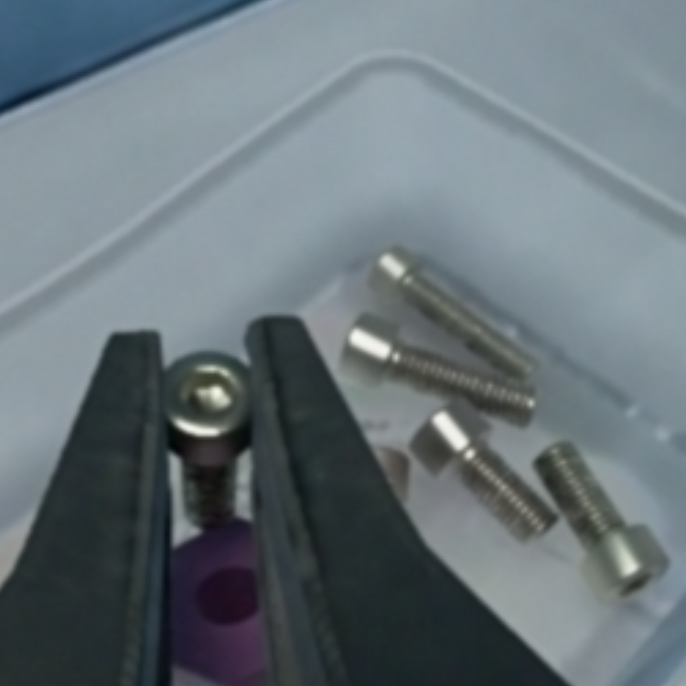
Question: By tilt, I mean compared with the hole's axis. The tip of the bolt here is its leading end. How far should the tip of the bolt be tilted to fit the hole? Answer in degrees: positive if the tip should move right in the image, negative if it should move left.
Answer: +8°

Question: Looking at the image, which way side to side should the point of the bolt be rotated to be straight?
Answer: Right

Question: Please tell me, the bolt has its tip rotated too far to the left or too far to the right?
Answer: Too far to the left.

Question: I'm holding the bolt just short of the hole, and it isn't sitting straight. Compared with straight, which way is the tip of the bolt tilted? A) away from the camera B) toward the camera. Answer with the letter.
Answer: A

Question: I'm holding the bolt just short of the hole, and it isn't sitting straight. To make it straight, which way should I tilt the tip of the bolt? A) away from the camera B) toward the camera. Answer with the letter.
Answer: B

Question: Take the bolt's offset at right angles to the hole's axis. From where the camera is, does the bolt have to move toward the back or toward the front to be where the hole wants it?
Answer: front

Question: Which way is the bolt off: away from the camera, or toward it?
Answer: away
